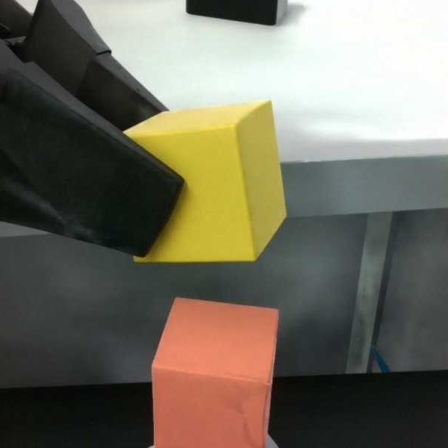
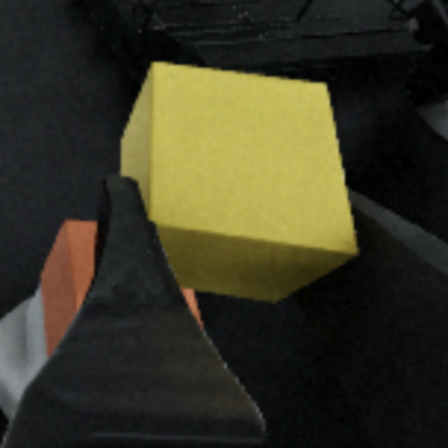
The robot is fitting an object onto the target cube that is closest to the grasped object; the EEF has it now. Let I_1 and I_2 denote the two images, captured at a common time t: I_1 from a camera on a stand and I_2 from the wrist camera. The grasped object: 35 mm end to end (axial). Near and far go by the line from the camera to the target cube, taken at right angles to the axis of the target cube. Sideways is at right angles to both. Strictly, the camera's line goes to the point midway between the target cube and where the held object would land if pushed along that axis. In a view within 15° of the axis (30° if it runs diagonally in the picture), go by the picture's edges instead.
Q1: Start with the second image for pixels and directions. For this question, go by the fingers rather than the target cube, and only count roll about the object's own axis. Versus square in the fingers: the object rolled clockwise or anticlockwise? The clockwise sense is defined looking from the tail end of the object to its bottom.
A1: clockwise

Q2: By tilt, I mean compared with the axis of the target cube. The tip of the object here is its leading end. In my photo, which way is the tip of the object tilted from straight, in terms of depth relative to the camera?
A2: Away from the camera

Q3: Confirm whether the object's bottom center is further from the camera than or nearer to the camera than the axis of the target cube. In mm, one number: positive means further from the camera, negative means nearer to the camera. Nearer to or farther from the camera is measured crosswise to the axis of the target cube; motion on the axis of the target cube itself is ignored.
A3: -0.2

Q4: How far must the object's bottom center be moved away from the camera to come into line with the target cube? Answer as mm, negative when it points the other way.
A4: 0.2

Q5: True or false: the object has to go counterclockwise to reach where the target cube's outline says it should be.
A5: True.
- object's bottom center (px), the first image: (213, 239)
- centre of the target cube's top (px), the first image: (218, 335)
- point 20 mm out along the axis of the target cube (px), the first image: (220, 282)
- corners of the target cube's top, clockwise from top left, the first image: (174, 295), (279, 307), (272, 382), (150, 366)
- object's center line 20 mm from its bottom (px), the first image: (203, 170)
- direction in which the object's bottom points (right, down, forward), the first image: [0.16, 0.95, 0.28]
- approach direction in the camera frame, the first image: [-0.01, 0.88, 0.48]
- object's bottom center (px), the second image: (192, 215)
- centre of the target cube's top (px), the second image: (132, 277)
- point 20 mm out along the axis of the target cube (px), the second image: (158, 240)
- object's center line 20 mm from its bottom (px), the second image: (219, 179)
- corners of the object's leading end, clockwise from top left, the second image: (121, 139), (260, 159), (276, 303), (115, 278)
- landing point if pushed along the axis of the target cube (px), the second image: (141, 285)
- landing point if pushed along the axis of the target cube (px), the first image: (211, 338)

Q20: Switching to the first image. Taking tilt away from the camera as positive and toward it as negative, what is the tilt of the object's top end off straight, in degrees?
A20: +12°
